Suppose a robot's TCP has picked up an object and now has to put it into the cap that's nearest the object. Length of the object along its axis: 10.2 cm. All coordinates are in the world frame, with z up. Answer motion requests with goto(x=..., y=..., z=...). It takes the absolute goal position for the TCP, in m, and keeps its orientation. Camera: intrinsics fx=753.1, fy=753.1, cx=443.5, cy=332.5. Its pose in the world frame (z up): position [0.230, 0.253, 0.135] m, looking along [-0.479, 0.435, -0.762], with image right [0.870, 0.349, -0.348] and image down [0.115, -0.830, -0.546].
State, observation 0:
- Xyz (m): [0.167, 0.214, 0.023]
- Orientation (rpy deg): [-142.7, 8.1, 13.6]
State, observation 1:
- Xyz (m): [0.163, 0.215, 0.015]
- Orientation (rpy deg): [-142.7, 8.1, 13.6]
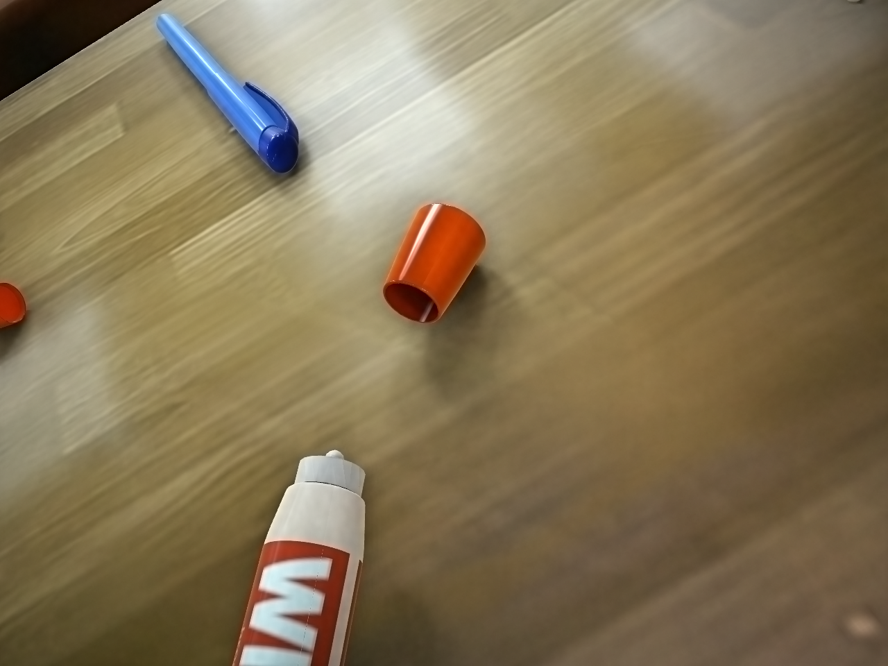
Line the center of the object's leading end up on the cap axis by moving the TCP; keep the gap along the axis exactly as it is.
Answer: goto(x=0.160, y=0.215, z=0.012)

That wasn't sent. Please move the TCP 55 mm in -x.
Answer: goto(x=0.108, y=0.215, z=0.015)

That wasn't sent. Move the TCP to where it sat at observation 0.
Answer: goto(x=0.167, y=0.214, z=0.023)
